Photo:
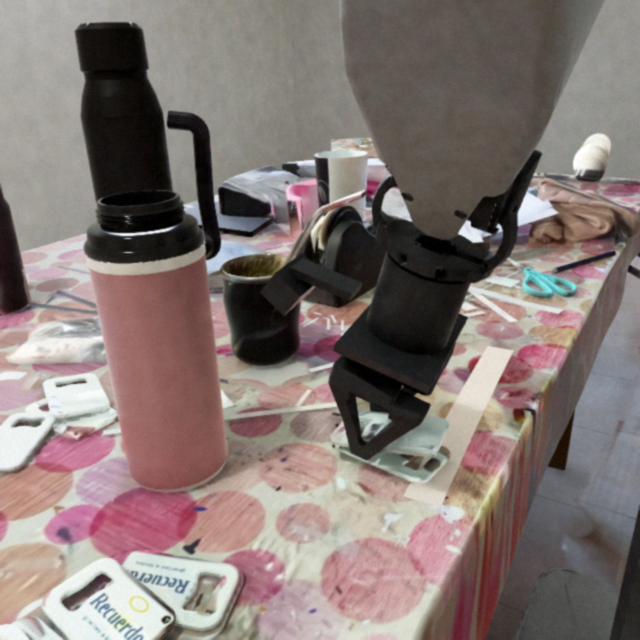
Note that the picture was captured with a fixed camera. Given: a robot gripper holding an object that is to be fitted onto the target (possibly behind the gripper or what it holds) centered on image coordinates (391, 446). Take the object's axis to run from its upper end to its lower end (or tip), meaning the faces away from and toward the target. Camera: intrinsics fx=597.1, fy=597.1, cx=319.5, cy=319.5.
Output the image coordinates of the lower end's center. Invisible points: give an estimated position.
(389,434)
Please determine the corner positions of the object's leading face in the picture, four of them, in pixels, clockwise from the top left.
(351,413), (452,423), (435,459), (326,445)
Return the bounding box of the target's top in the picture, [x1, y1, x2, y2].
[329, 415, 455, 483]
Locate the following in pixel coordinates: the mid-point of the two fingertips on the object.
(369,435)
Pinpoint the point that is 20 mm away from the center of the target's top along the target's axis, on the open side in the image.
(392,424)
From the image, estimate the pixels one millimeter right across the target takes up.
1.3
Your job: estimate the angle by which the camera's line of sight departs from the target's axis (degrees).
55 degrees
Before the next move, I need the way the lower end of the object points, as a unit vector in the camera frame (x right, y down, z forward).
[0.15, 0.93, 0.33]
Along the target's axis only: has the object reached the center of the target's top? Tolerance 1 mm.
No
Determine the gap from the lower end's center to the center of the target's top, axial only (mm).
15.0 mm
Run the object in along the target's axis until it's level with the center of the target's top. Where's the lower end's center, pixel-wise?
(389,450)
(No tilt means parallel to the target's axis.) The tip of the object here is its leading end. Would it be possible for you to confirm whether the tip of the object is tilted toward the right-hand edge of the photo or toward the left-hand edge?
It is tilted toward the right-hand edge.
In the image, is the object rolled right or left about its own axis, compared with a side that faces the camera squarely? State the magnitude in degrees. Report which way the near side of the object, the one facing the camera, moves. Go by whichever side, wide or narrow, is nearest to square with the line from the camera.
Left, 23 degrees
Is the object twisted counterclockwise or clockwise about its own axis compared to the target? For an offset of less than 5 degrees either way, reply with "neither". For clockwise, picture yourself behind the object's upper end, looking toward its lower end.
Counterclockwise
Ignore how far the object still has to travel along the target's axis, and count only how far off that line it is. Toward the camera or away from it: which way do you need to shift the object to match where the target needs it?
Away
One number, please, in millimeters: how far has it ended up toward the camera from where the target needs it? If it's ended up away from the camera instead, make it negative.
+5.3 mm
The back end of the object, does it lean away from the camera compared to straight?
Yes
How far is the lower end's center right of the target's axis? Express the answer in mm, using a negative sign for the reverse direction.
-1.7
